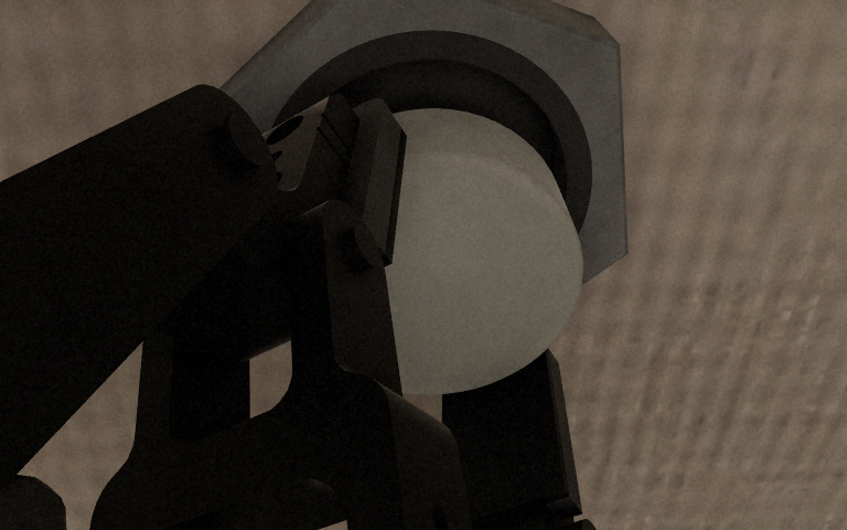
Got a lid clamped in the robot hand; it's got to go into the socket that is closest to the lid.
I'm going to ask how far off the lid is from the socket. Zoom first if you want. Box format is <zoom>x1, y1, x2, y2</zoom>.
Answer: <zoom>250, 0, 740, 490</zoom>
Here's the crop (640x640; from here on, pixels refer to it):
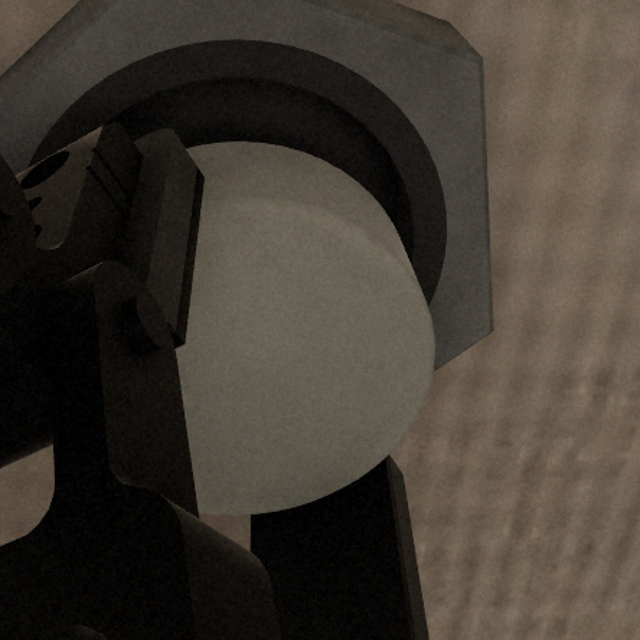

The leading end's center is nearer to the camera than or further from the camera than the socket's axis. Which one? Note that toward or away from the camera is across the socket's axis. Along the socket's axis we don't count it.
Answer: Further

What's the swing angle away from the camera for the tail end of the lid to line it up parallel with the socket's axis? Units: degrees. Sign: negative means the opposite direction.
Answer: -1
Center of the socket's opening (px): [231, 257]
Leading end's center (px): [234, 303]
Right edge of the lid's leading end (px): [408, 279]
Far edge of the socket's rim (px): [252, 403]
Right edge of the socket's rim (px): [414, 231]
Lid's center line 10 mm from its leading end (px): [239, 342]
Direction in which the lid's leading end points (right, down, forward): [-0.05, -0.57, 0.82]
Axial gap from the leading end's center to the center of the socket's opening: 4 mm
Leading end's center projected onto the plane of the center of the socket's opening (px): [232, 287]
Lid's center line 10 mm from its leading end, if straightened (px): [239, 340]
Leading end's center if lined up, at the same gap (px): [233, 272]
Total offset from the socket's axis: 5 mm
